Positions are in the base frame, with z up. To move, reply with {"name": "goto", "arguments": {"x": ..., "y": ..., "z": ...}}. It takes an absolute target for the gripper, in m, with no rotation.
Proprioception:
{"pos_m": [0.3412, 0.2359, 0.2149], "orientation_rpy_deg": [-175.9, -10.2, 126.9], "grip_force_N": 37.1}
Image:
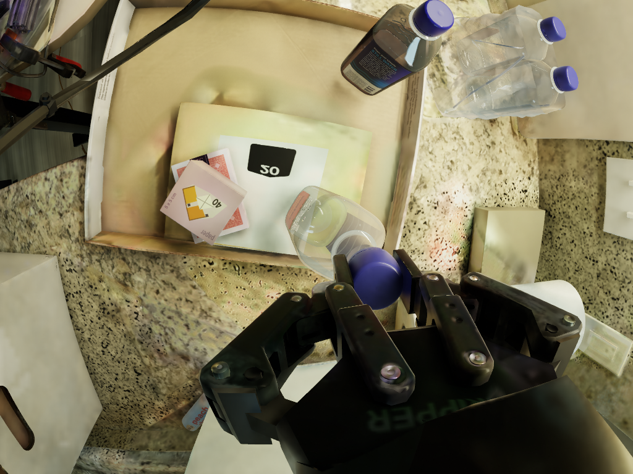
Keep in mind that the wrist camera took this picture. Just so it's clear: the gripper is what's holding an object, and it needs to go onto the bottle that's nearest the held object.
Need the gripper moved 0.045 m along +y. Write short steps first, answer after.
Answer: Now at [0.3412, 0.2359, 0.2149]
Move by [0.0000, 0.0450, 0.0000]
x: 0.3412 + 0.0000 = 0.3412
y: 0.2359 + 0.0450 = 0.2809
z: 0.2149 + 0.0000 = 0.2149
Final answer: {"name": "goto", "arguments": {"x": 0.3412, "y": 0.2809, "z": 0.2149}}
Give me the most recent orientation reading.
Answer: [-175.9, -10.2, 126.9]
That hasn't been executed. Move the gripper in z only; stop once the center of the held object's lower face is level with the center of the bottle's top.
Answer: {"name": "goto", "arguments": {"x": 0.3412, "y": 0.2359, "z": 0.1986}}
